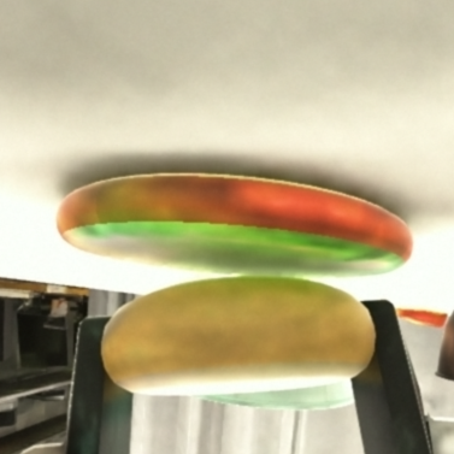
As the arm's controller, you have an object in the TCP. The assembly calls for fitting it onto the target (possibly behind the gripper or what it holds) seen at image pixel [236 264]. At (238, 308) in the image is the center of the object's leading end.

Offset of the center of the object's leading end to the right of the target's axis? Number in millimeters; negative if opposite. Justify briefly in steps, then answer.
Leading end at (238, 308), target at (236, 264)
Gap along the axis ≈ 10.0 mm
Pushed straight on, it lands at (241, 268)
Its miss has a component of 5.2 px right
Scale that way ≈ 4.24 px/mm
Offset = 5.2 / 4.24 = 1.2 mm
So: +1.2

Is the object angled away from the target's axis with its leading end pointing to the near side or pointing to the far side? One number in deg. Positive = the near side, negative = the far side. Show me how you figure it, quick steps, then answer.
If it were straight, the object would be seen about 90° from end-on
It's seen about 76° from end-on
Its back end leans 90 - 76 = 14° to the near side, so its leading end points to the far side
So: -14
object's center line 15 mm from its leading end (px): (242, 370)
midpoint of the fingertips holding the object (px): (239, 310)
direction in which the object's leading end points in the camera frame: [-0.07, -0.97, 0.23]
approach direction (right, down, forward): [0.07, -1.00, 0.00]
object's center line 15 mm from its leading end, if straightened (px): (234, 370)
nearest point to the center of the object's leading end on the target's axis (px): (233, 308)
